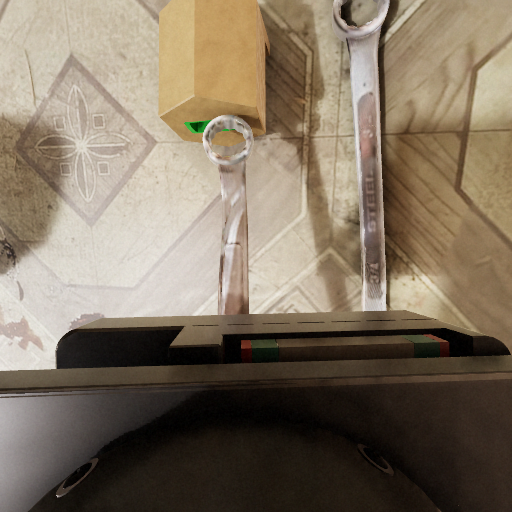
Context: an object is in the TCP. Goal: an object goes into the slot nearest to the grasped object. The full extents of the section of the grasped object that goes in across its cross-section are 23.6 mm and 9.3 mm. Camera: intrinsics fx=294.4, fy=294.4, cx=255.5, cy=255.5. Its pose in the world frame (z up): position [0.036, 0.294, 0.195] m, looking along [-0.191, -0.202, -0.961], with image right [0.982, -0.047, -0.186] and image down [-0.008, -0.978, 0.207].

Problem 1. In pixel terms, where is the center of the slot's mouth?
[215, 125]
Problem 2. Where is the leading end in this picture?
[228, 118]
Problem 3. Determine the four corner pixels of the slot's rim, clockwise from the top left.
[188, 123], [236, 118], [241, 128], [196, 132]
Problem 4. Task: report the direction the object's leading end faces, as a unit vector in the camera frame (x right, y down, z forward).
[-0.01, -1.00, 0.08]
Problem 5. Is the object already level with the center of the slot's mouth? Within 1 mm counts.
yes
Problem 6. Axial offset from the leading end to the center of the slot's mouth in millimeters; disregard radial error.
0.9 mm
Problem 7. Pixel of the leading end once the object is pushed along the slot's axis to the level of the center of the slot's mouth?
[228, 116]
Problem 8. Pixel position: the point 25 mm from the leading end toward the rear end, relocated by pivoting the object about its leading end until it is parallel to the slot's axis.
[228, 170]
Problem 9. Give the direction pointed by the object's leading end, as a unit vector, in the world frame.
[-0.02, 0.96, -0.28]
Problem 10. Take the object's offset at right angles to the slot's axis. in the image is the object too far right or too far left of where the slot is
too far right
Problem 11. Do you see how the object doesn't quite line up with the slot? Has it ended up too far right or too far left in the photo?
It's ended up too far right.
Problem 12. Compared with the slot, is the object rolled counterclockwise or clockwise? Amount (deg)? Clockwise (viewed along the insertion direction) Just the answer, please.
11.9° clockwise
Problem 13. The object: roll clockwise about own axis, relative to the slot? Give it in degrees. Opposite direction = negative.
+11.9
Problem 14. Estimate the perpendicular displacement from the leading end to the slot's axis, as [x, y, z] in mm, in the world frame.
[-9.3, -1.8, -7.4]
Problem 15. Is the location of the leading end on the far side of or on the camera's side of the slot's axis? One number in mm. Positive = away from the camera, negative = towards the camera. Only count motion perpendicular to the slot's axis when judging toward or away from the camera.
-10.1
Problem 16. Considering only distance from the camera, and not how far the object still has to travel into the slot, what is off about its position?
It is too close to the camera
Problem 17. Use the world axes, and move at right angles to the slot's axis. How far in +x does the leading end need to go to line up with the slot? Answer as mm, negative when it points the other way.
-9.3
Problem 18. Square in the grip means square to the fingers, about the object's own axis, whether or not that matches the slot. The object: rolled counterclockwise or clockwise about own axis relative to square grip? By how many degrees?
3.3° counterclockwise
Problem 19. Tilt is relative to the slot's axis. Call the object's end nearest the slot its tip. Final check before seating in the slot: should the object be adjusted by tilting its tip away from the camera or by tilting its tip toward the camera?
It should be adjusted by tilting its tip 3.0° toward the camera.
